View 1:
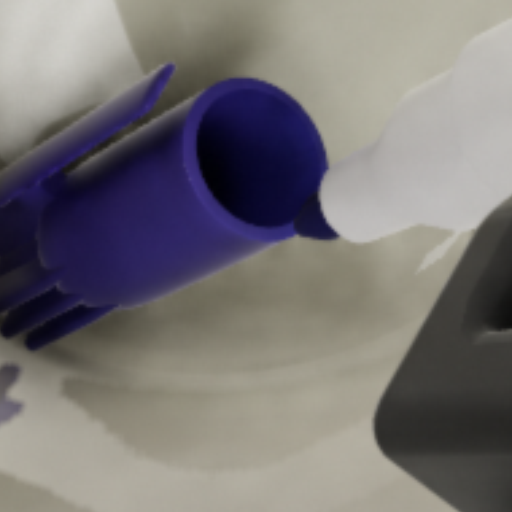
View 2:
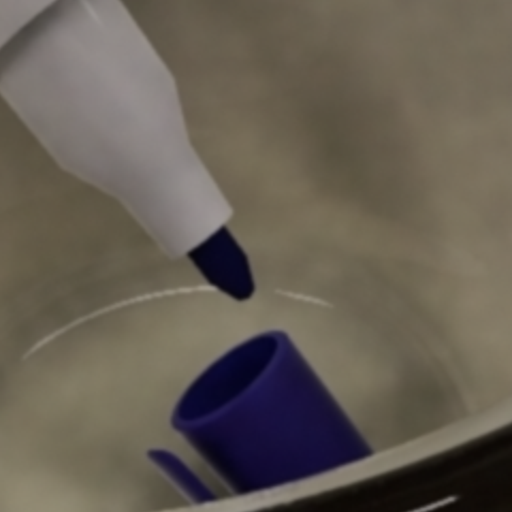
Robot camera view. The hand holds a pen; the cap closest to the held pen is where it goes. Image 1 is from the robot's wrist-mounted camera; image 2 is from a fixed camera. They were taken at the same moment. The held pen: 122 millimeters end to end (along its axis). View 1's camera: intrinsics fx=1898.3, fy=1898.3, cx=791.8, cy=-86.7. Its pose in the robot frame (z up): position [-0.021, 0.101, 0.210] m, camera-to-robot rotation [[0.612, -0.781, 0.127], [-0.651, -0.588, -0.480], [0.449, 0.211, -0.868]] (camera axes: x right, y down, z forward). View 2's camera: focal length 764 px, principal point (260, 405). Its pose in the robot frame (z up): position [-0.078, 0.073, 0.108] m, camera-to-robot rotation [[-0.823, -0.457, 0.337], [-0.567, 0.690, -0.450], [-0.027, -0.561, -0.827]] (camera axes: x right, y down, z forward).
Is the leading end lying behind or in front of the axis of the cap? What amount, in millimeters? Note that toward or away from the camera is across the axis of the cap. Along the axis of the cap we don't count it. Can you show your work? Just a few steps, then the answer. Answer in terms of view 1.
View 1: leading end at (299, 228), cap at (259, 157)
View 2: leading end at (249, 298), cap at (226, 377)
Let g be the gap along the axis, d the offset away from view 1's camera, and s the offset downward in view 1
s ≈ 7.2 mm
In view 1 it looks 0.1 mm out along the axis: 0.65 g + 0.76 d - 0.02 s = 0.1
In view 2 it looks 4.5 mm out along the axis: 0.95 g + 0.31 d - 0.04 s = 4.5
Solving: g = 6.8 mm, d = -5.5 mm
=> In front, 5.5 mm
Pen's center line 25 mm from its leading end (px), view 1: (493, 135)
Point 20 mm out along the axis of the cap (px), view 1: (399, 82)
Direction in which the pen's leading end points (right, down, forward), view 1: [-0.76, 0.38, 0.53]
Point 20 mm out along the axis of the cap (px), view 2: (102, 225)
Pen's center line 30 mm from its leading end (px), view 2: (33, 12)
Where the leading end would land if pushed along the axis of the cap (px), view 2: (289, 350)
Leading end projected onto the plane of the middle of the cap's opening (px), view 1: (253, 250)
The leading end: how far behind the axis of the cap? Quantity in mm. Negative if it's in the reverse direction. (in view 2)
-5.8
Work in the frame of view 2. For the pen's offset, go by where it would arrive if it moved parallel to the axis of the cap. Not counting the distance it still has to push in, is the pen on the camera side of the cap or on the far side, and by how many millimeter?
On the camera side, 5.8 mm.
